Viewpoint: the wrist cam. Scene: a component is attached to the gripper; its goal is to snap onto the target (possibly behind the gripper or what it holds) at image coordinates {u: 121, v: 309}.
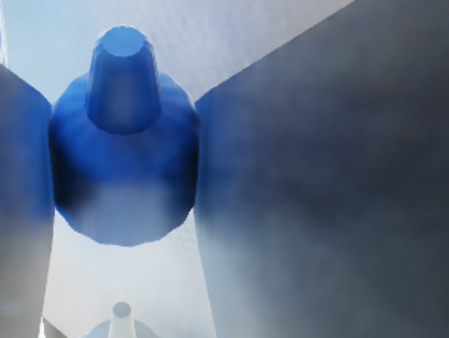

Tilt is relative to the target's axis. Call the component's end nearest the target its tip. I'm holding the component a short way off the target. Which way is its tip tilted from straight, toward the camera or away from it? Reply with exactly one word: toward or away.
away
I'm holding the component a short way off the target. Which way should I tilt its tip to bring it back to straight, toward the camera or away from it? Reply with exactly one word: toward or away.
toward
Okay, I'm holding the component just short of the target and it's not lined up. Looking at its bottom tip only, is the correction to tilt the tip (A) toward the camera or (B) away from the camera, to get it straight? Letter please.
A
